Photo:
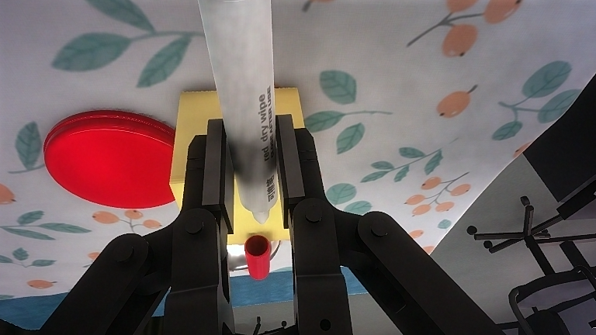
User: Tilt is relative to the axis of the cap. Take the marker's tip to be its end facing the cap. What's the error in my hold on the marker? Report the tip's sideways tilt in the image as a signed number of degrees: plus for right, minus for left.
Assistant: 2°
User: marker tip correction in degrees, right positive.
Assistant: -2
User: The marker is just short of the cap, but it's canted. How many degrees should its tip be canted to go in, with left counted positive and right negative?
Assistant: +2°
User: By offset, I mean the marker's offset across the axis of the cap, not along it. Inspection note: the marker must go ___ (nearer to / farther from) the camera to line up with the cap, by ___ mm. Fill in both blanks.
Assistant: Farther from, 3.7 mm
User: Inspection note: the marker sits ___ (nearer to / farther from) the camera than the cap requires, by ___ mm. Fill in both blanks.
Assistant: Nearer to, 3.7 mm
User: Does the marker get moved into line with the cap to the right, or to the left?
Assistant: left
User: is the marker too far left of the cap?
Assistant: no
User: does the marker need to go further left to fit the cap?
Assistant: yes
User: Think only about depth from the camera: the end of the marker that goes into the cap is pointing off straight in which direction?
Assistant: Away from the camera
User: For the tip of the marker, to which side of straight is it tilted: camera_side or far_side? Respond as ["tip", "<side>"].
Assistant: ["tip", "far_side"]
